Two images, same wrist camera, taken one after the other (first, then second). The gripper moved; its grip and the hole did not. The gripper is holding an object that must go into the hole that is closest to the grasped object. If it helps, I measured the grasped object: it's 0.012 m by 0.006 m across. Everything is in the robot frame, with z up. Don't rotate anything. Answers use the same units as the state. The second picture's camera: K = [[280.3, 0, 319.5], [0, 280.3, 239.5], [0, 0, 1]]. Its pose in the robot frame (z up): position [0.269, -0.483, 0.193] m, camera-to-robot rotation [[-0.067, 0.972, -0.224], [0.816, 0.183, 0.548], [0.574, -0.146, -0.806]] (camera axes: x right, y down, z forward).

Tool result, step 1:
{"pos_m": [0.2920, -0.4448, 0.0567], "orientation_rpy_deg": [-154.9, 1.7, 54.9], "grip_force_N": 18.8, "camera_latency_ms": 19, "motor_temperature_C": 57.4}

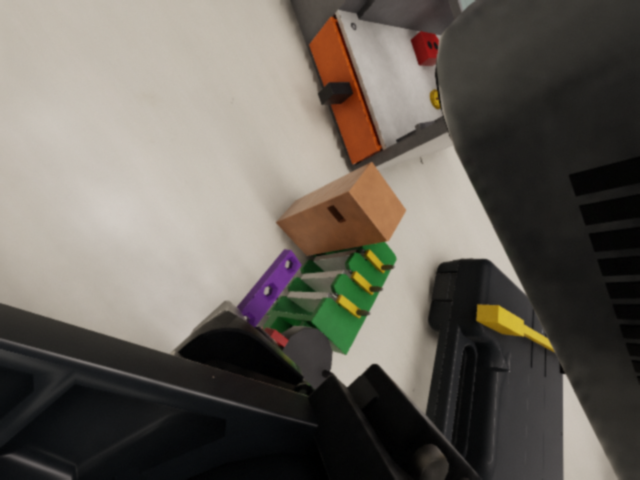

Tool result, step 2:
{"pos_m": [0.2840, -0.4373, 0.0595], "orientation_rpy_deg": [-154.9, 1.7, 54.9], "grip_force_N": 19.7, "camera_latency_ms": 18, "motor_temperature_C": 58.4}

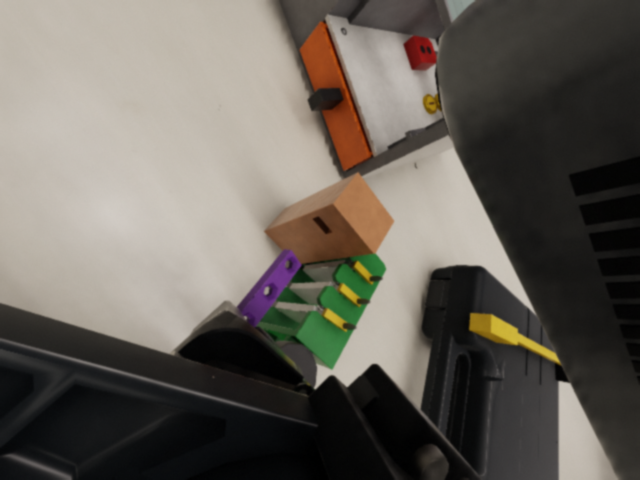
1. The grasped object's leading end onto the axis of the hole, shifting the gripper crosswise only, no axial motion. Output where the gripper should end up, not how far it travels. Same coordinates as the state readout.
[0.2843, -0.4368, 0.0640]
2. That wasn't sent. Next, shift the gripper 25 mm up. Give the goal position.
[0.2840, -0.4373, 0.0845]
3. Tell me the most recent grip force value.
19.7 N
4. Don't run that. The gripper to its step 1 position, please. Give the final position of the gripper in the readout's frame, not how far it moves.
[0.2920, -0.4448, 0.0567]
